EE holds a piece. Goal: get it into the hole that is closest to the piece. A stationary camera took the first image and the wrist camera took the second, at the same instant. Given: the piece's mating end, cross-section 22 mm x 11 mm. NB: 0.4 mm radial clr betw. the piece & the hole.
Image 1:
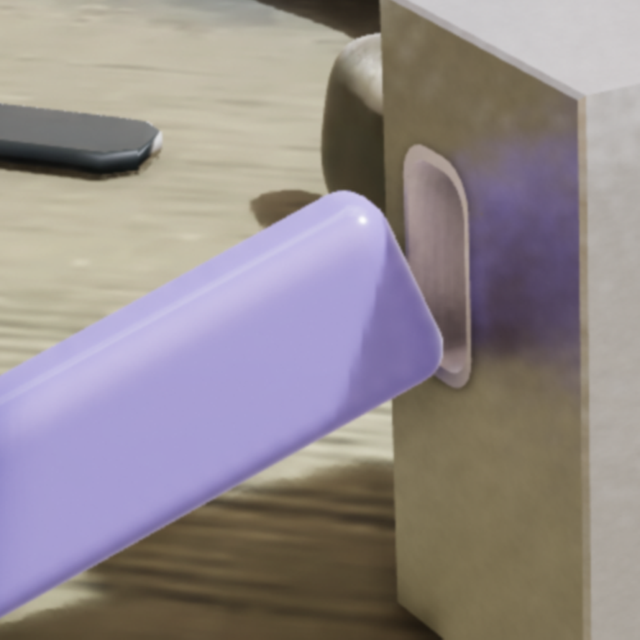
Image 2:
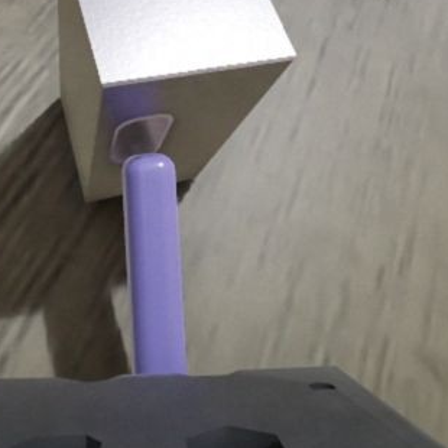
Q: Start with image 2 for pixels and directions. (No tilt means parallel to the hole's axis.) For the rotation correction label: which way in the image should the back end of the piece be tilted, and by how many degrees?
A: Right, 13.5°

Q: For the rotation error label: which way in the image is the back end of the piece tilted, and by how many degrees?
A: Left, 13.5°

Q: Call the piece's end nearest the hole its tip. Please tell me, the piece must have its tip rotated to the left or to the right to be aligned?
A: To the left.

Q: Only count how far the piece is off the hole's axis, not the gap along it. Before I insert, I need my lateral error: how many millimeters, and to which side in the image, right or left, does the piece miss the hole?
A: 1 mm, right

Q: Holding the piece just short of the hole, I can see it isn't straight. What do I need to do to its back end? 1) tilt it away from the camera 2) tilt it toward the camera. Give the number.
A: 2
